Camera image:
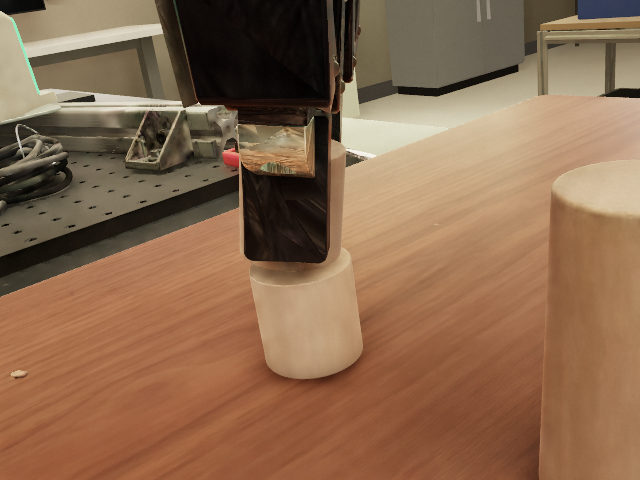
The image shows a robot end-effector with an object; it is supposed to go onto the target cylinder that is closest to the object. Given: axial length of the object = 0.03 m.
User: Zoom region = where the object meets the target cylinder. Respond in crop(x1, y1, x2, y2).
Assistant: crop(200, 150, 400, 350)
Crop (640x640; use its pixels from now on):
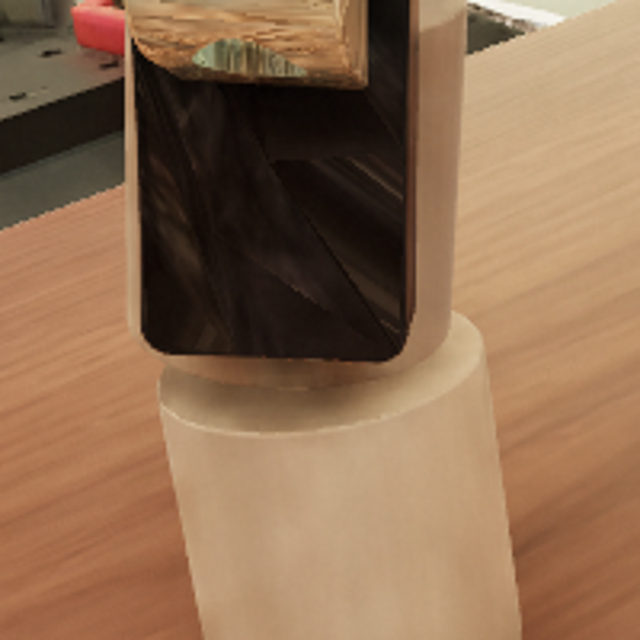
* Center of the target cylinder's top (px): (319, 359)
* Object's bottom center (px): (289, 319)
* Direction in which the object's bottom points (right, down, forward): [-0.03, 0.92, 0.39]
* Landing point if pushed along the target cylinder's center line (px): (294, 348)

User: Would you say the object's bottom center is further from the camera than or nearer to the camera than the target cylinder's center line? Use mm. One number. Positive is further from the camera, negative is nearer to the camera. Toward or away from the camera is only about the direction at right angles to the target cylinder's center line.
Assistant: 3.3

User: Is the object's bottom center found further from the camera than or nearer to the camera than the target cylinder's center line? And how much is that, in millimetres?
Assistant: 3.3 mm further

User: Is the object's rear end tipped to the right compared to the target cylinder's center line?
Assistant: Yes

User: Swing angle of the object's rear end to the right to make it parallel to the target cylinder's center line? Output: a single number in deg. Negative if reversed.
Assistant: -9.2

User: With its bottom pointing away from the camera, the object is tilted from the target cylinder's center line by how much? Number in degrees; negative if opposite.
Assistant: 2.5

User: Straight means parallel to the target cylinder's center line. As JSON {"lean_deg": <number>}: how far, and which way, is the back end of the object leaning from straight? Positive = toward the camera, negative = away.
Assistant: {"lean_deg": 2.5}
